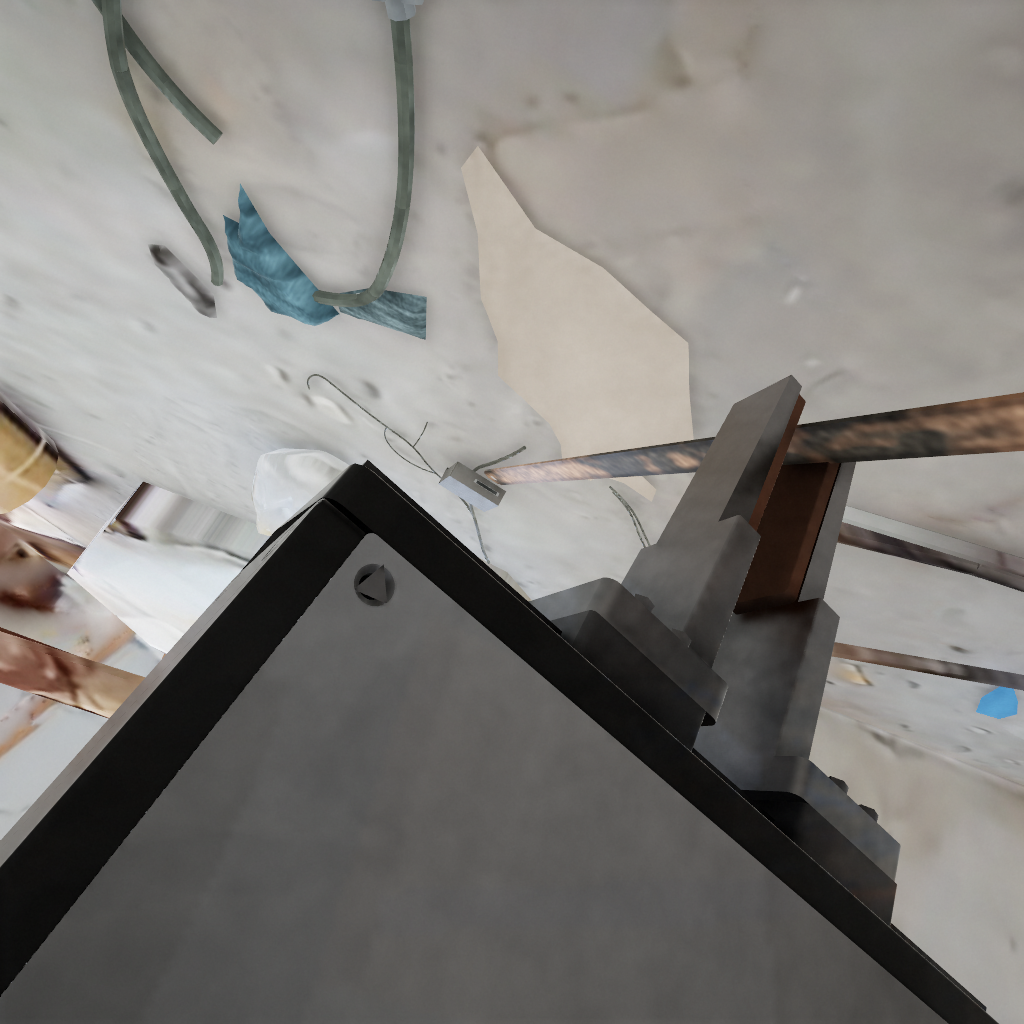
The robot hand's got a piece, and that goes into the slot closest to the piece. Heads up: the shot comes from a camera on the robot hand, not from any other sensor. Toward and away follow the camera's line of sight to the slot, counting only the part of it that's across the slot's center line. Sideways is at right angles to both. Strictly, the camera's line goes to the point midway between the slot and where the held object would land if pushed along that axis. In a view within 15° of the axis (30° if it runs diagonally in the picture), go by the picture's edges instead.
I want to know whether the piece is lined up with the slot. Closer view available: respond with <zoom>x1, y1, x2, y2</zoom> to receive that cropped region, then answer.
<zoom>440, 420, 540, 520</zoom>
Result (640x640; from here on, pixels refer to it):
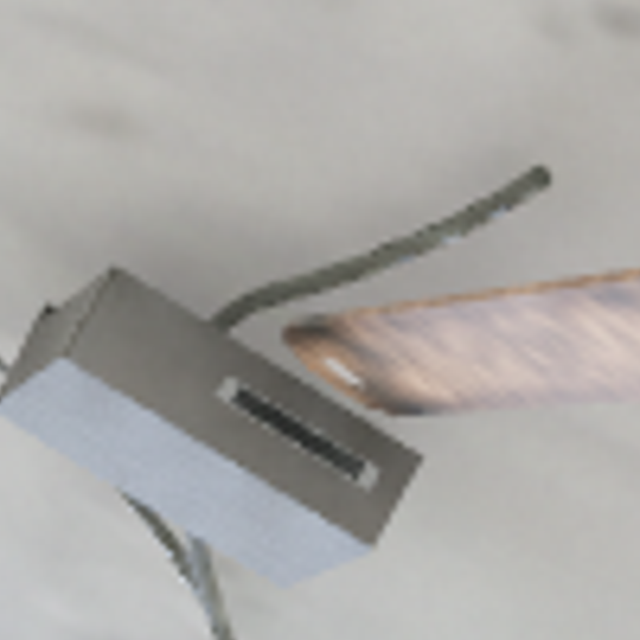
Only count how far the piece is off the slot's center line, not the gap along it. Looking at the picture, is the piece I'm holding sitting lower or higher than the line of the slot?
higher
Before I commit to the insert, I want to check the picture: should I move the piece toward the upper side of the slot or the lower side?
Move it toward the lower side in the picture.
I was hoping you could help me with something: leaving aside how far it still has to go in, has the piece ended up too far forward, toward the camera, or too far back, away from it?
back
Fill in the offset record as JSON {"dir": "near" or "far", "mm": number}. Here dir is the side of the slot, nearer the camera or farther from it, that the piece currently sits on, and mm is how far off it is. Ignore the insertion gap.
{"dir": "far", "mm": 3}
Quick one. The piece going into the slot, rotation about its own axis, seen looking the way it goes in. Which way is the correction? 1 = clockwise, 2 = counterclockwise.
2
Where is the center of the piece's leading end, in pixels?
(321, 369)
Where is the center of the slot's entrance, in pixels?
(298, 433)
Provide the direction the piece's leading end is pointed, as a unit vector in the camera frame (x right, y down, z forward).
[-0.31, -0.02, 0.95]
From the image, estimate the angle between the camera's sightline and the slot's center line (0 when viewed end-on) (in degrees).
18°
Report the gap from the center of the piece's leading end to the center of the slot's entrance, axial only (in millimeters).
3 mm
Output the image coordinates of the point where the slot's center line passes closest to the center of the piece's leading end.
(308, 428)
